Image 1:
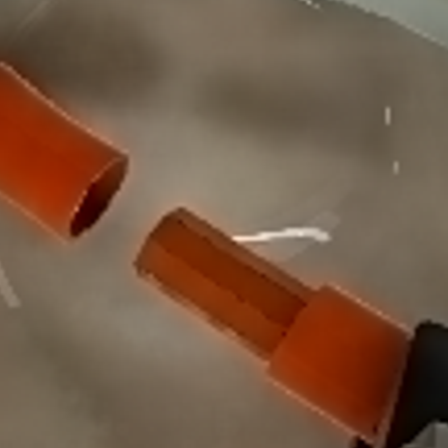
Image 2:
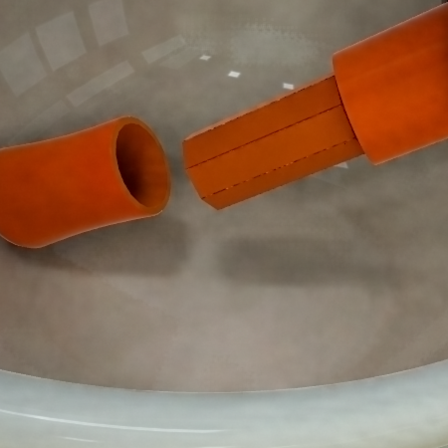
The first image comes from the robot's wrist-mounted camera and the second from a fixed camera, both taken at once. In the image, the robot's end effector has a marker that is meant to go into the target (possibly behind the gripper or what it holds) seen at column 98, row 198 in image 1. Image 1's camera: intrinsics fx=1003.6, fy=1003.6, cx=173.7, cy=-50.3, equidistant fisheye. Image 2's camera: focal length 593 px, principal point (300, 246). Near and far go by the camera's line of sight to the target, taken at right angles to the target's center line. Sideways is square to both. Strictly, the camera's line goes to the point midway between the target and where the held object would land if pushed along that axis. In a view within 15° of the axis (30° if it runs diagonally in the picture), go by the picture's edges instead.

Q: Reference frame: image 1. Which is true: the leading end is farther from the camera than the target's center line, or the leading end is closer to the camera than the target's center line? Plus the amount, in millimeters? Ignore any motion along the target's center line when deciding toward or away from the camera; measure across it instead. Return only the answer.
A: farther, 4 mm
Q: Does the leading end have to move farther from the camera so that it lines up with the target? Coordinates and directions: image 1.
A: no
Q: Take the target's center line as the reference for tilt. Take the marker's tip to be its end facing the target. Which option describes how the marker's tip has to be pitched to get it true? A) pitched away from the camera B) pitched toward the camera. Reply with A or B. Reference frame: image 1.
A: B
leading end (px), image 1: (159, 241)
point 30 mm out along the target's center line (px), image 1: (253, 301)
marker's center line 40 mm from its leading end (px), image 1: (368, 374)
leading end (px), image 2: (205, 171)
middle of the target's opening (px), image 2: (143, 165)
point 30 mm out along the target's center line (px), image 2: (304, 121)
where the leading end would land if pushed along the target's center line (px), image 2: (146, 187)
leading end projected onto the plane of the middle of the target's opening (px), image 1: (102, 202)
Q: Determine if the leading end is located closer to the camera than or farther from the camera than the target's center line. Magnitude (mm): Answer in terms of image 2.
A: closer, 1 mm
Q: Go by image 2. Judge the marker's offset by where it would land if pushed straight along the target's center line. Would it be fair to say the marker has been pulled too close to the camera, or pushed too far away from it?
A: pulled
